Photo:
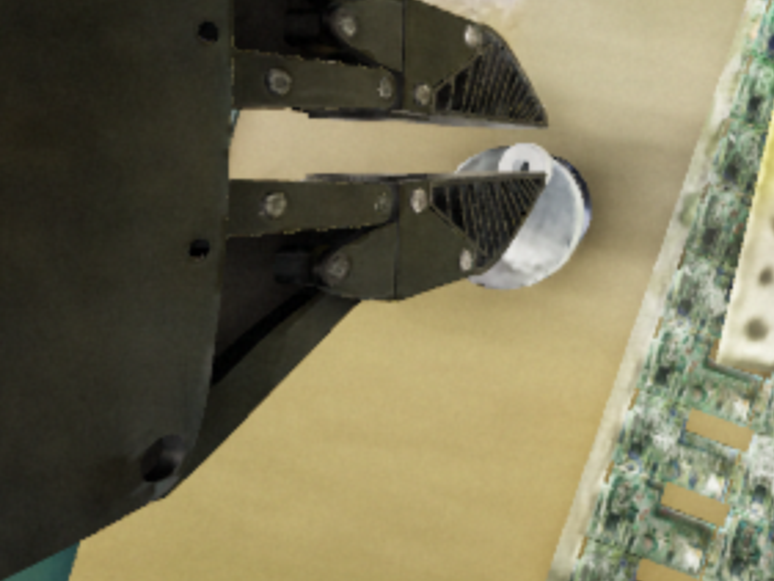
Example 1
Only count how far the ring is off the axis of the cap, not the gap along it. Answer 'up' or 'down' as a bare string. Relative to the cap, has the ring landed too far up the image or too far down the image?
up
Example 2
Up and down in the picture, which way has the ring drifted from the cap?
Up
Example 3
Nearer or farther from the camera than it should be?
nearer
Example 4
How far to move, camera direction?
7 mm away from the camera.
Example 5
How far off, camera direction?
7 mm too close to the camera.
